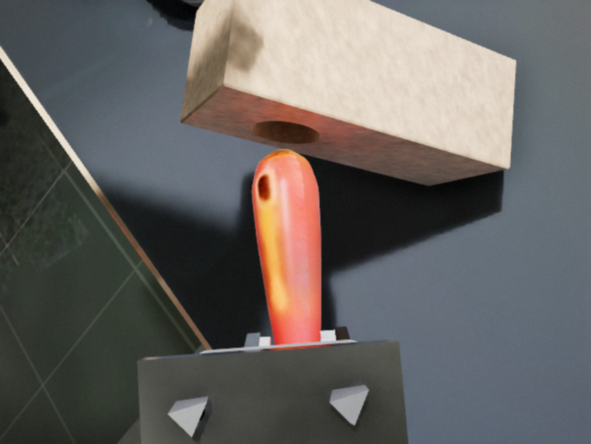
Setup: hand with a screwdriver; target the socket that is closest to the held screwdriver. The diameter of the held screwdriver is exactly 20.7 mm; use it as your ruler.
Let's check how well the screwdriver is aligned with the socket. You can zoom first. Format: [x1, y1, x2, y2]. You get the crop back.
[110, 80, 440, 410]
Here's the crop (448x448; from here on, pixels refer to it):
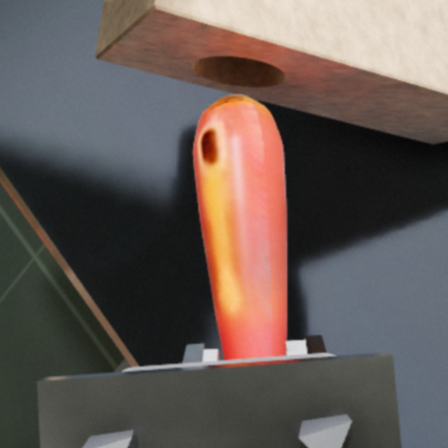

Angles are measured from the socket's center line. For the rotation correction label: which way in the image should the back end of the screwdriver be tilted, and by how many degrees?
Left, 11°

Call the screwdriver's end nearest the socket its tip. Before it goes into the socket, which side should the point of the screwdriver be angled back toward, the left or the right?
It should be angled back toward the right.

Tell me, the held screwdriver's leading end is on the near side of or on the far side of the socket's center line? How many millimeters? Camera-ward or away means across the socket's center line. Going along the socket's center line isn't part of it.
1 mm to the far side

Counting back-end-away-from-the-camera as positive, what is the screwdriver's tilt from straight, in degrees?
-8 degrees

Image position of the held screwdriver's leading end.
(233, 100)

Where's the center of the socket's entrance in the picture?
(239, 72)

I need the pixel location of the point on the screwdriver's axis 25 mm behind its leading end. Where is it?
(242, 203)

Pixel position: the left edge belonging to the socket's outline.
(191, 66)

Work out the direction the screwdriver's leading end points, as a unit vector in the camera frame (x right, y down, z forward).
[-0.08, -0.96, 0.28]

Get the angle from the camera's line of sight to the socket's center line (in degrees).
72

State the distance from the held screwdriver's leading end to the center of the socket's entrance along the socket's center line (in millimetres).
7

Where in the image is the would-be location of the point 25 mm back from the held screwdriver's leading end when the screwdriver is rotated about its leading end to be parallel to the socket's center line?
(221, 205)

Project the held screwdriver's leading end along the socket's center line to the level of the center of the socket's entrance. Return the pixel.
(237, 73)

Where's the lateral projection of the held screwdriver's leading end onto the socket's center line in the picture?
(235, 100)
